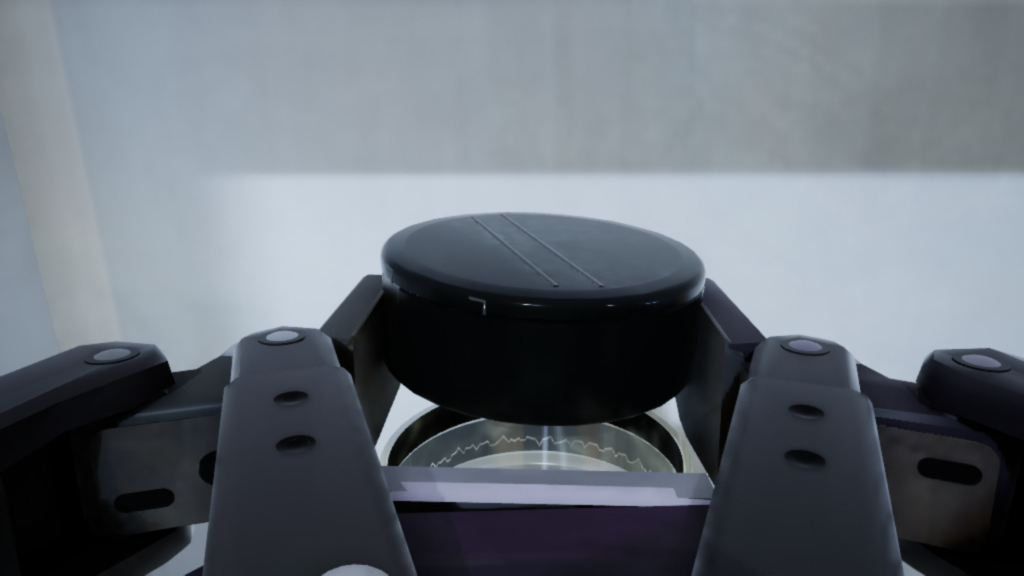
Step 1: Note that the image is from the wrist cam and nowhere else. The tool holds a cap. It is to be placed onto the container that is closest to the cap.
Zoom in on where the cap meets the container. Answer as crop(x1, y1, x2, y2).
crop(260, 66, 770, 576)
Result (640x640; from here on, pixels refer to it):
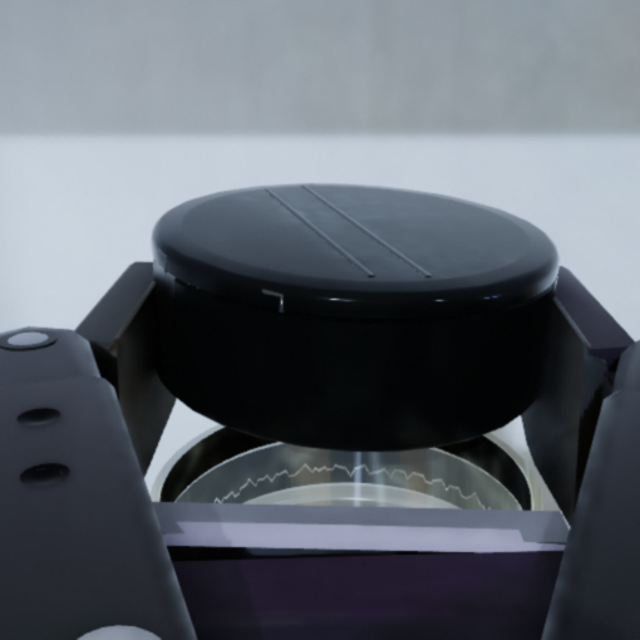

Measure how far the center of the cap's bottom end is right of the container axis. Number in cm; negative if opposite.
0.05
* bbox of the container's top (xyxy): [148, 398, 544, 614]

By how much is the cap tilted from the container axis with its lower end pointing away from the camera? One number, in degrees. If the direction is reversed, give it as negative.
0
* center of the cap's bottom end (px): (346, 356)

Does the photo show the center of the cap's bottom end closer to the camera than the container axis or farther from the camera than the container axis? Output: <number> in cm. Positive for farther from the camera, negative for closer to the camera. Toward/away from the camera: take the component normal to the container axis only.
1.95
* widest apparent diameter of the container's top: 396 px
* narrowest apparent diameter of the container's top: 217 px
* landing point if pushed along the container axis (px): (347, 412)

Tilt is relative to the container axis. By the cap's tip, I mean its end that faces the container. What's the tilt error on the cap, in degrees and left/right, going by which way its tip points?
4° left

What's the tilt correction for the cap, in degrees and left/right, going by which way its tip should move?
4° right
